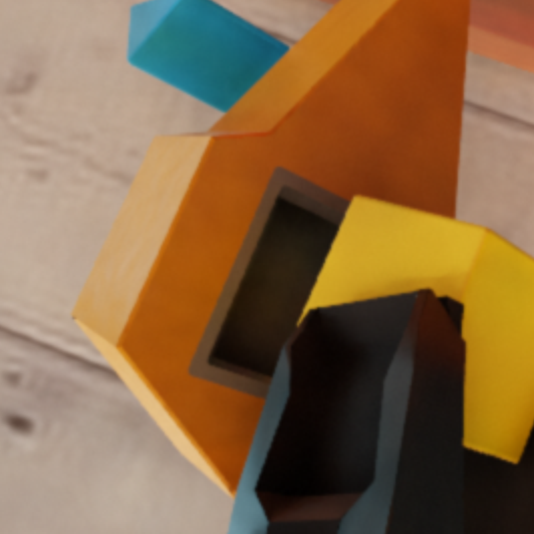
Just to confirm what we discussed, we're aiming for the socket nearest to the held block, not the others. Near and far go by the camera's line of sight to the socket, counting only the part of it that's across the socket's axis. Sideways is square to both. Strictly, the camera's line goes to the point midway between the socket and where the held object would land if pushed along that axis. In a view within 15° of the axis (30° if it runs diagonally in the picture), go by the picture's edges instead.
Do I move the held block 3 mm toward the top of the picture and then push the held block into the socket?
Not yet. That move goes the wrong way. Tilt the held block's tail end 2 deg toward the top of the picture and 12 deg nearer to the camera, pivoting on its leading end. Move the held block 3 mm toward the bottom of the picture. Then slide it straight in.
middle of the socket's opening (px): (322, 303)
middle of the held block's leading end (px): (374, 303)
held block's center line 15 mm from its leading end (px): (438, 327)
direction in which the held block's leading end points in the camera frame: [-0.71, -0.13, 0.69]
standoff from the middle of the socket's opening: 17 mm
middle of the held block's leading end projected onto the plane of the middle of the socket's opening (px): (326, 288)
